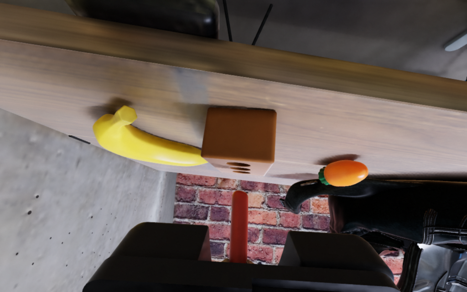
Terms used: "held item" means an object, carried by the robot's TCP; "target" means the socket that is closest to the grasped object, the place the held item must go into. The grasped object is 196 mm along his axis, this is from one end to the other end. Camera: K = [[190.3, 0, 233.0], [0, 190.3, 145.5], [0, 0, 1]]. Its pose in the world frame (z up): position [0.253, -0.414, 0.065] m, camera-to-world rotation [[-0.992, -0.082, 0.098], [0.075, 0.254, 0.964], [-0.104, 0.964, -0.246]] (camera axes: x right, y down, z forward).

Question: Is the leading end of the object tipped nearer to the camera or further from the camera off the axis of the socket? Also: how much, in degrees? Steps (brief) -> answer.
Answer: If it were straight, the object would be seen about 89° from end-on
It's seen about 60° from end-on
Its tail end leans 89 - 60 = 29° nearer to the camera, so its leading end points further from the camera
=> 29° further
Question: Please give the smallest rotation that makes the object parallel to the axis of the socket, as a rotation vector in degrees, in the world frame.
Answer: [-29, 0, 0]
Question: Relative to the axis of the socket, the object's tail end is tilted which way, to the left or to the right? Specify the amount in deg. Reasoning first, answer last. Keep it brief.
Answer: Leading end at [240, 192]
50 mm back along its center line: [233, 250]
If it were straight, that would be at [234, 250]
The difference has a component of 1.5 px to the left
At about 1.23 px/mm, that's 1.5 / 1.23 = 1.2 mm
Its tail end leans asin(1.2 / 50) = 1° that way, so its leading end points to the right
=> 1° left
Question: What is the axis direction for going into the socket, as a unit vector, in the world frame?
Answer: [0.00, 0.00, -1.00]
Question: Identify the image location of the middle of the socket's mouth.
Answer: [240, 168]
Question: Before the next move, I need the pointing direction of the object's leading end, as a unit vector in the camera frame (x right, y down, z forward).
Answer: [0.13, -0.72, 0.68]
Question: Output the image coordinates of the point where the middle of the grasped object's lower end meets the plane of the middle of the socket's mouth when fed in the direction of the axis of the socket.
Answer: [242, 169]
